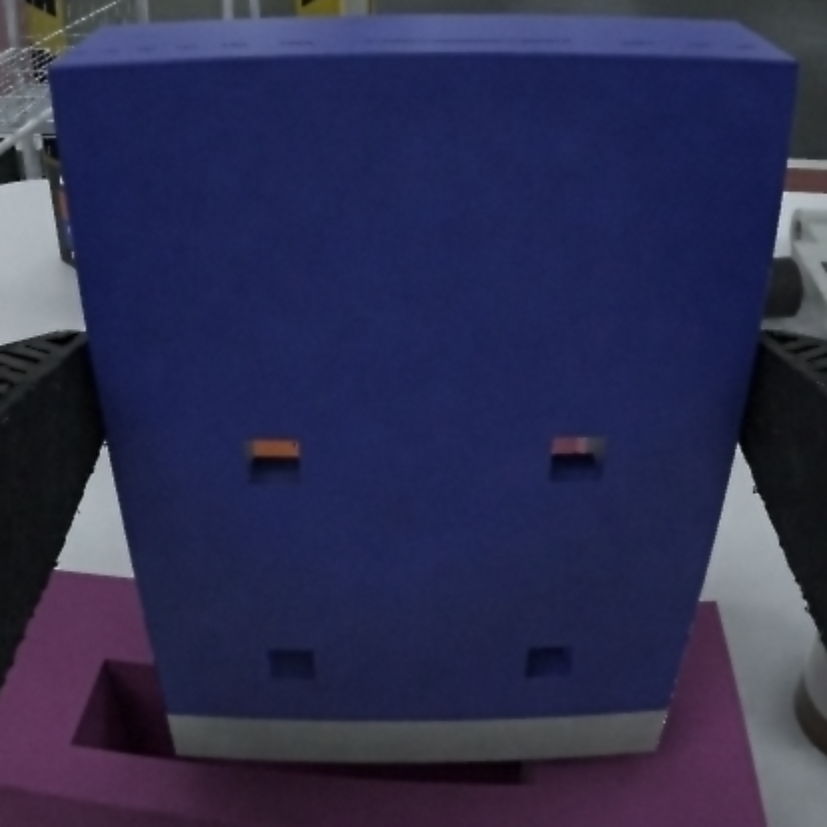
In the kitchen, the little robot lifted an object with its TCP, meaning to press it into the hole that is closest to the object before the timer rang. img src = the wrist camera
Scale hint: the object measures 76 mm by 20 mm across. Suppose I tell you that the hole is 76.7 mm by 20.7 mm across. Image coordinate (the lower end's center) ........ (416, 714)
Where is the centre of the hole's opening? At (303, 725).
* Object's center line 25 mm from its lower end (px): (419, 610)
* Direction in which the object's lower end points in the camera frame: [0.03, 0.90, 0.44]
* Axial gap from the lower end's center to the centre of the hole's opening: 0.42 cm
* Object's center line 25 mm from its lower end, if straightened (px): (418, 609)
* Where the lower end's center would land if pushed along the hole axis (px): (416, 730)

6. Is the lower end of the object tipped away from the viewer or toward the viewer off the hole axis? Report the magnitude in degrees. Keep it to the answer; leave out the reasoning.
0 degrees

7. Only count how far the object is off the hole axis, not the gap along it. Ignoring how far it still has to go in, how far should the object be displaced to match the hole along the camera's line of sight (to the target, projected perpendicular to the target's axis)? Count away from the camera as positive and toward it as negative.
+2.1 mm

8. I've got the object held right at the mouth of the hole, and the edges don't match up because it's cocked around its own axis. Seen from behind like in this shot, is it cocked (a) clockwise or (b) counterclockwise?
b

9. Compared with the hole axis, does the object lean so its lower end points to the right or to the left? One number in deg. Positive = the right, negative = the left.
0
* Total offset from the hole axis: 1.88 cm
